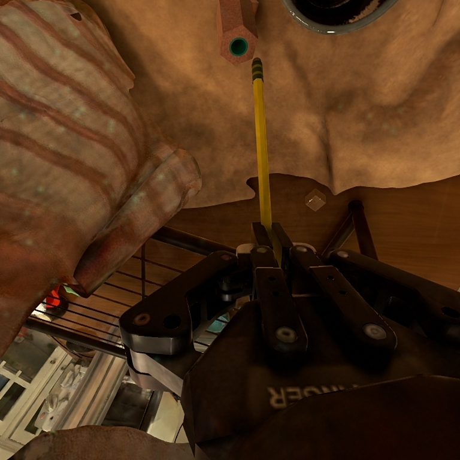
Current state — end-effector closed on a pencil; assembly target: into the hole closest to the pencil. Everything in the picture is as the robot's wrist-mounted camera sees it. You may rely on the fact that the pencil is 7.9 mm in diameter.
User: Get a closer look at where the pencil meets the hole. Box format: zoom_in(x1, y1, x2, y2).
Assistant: zoom_in(190, 10, 290, 110)
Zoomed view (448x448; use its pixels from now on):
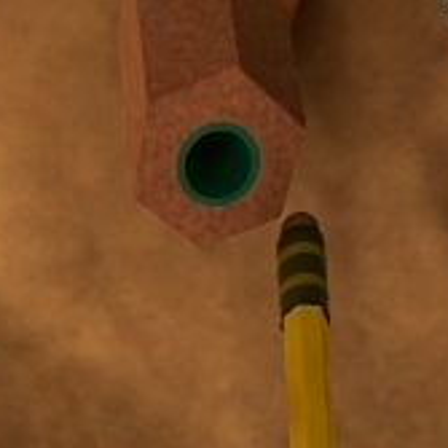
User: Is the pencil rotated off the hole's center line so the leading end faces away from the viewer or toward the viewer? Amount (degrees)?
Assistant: 9 deg toward
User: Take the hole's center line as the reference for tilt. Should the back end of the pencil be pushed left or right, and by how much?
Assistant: Right, 5°
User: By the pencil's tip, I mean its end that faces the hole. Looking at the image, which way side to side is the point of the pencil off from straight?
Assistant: Right
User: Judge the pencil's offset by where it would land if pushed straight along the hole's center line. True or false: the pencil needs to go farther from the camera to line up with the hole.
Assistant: False
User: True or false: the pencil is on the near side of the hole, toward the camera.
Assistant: False
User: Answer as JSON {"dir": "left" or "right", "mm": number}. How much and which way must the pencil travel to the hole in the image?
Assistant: {"dir": "left", "mm": 11.0}
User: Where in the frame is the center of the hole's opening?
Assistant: [218, 165]
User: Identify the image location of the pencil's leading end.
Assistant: [299, 224]
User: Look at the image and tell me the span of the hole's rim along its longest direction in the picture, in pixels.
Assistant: 71
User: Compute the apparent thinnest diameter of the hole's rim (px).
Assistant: 65
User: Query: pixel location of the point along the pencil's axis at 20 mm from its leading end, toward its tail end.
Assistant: [305, 334]
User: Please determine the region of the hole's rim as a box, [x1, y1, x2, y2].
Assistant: [184, 130, 251, 198]
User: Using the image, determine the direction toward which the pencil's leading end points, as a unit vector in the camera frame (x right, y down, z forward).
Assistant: [-0.03, -0.98, 0.18]
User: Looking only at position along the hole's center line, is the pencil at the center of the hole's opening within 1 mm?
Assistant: yes
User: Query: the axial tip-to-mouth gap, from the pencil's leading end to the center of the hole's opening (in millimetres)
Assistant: 0.4
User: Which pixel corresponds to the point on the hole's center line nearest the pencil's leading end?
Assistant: [218, 167]
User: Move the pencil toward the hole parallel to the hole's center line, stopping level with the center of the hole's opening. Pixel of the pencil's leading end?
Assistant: [298, 222]
